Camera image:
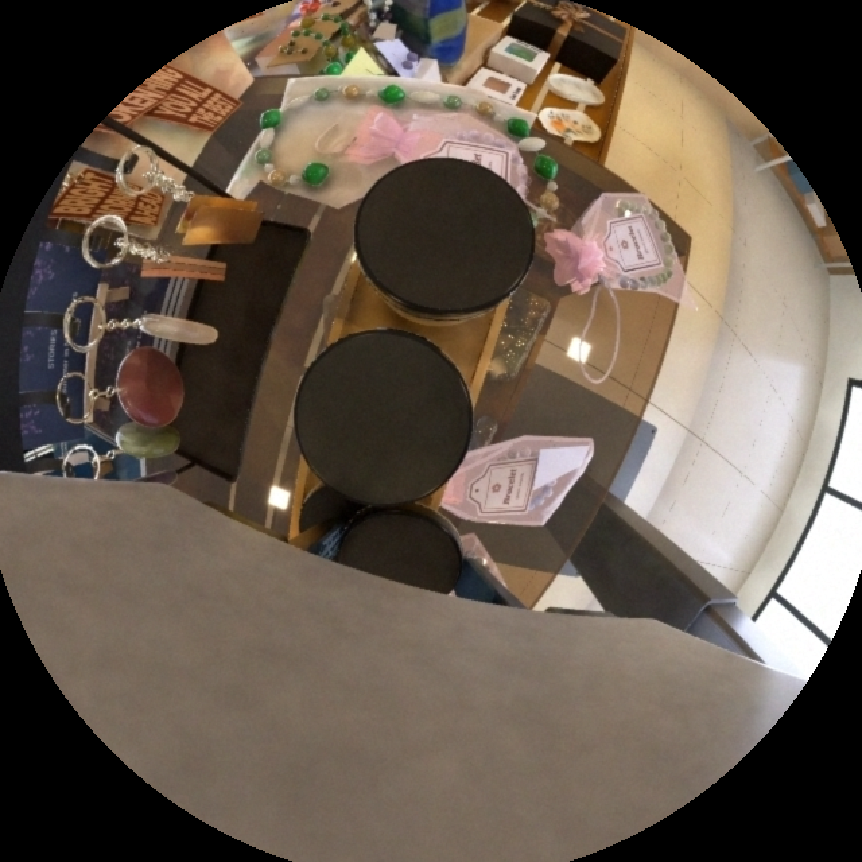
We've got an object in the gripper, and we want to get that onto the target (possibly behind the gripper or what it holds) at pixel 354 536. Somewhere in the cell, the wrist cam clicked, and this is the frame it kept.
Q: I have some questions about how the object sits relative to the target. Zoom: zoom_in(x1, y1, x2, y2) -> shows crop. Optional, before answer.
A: zoom_in(230, 350, 580, 700)
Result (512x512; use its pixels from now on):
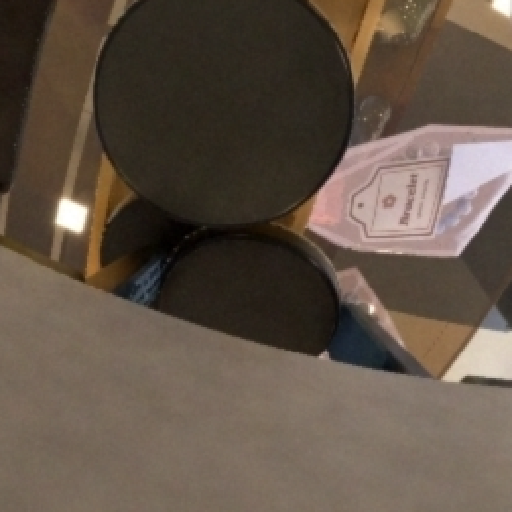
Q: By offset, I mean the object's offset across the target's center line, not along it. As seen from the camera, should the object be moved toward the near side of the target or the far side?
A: near
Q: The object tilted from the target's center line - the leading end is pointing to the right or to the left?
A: right
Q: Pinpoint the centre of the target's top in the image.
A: (181,272)
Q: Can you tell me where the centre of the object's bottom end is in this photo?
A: (249,300)
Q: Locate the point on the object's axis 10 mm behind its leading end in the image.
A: (246,315)
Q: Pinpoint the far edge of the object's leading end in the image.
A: (235,363)
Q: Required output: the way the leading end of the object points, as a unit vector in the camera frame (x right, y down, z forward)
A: [0.01, -0.20, 0.98]
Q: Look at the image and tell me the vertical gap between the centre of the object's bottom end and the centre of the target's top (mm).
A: 4.1
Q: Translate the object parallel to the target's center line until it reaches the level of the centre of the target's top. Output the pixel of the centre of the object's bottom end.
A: (250,293)
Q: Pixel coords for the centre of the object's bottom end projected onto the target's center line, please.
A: (179,278)
